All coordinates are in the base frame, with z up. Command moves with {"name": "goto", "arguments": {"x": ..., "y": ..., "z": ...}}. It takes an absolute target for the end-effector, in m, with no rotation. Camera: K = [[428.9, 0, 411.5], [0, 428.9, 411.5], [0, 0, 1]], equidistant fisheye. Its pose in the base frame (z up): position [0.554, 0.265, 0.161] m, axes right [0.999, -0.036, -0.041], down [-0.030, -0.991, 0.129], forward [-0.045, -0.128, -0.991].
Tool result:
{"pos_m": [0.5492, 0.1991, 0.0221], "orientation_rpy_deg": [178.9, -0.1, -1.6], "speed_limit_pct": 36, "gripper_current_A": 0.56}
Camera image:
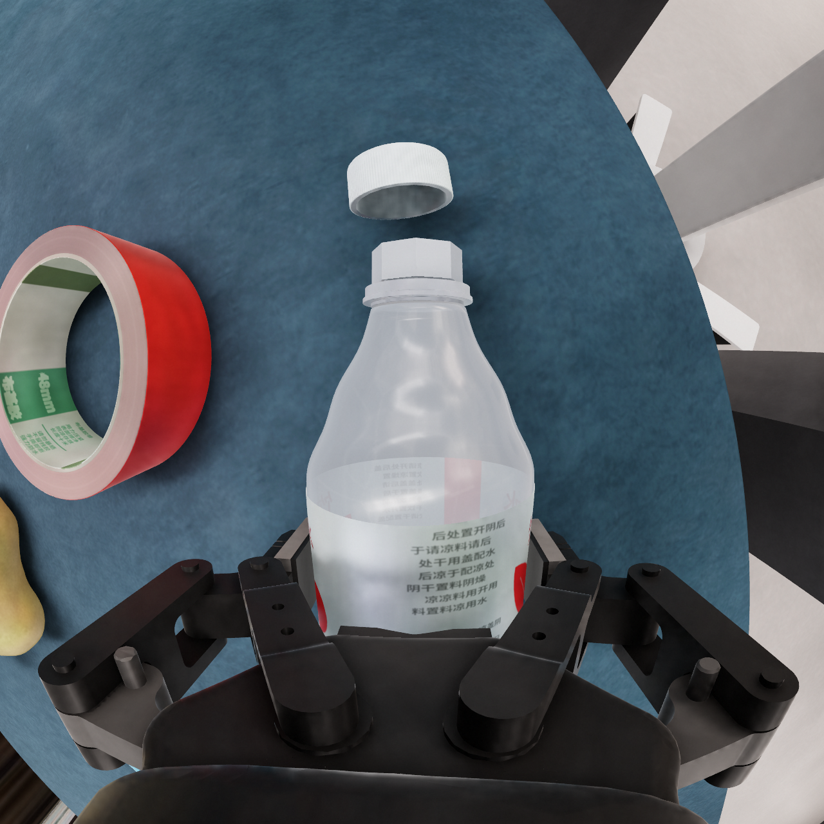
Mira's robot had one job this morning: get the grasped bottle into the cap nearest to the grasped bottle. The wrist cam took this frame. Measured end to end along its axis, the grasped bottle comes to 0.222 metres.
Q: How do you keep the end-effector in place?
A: {"name": "goto", "arguments": {"x": 0.5492, "y": 0.1991, "z": 0.0221}}
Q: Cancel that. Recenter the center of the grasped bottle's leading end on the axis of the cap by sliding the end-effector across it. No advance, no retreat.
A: {"name": "goto", "arguments": {"x": 0.5464, "y": 0.1989, "z": 0.0204}}
